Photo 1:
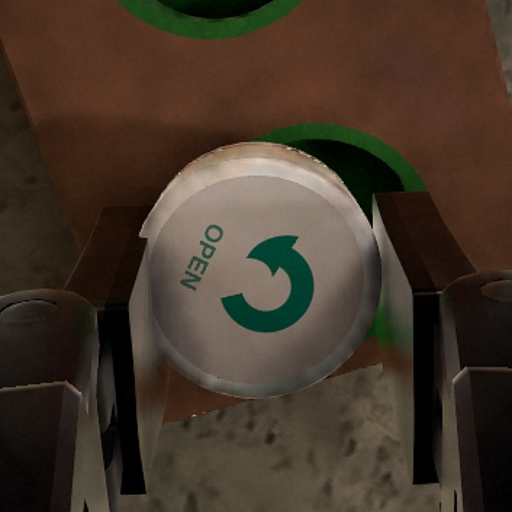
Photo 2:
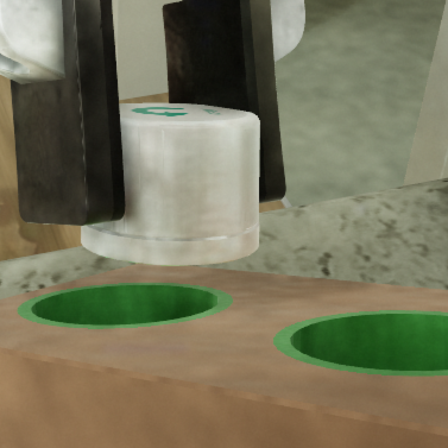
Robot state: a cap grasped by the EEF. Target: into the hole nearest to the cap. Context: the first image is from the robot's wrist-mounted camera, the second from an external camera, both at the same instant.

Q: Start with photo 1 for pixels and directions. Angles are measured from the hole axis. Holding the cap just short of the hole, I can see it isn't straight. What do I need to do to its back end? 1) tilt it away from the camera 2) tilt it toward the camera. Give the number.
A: 1
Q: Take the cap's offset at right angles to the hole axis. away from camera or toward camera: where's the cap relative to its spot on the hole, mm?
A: toward camera, 2.4 mm
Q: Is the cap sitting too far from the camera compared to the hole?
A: No
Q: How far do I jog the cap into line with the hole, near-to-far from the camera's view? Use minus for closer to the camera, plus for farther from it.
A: +2.4 mm
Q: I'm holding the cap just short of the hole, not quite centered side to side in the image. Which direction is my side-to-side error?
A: Leftward.
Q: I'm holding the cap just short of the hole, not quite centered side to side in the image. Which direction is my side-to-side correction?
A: Rightward.
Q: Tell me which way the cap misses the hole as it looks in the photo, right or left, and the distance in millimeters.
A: Left, 8.5 millimeters
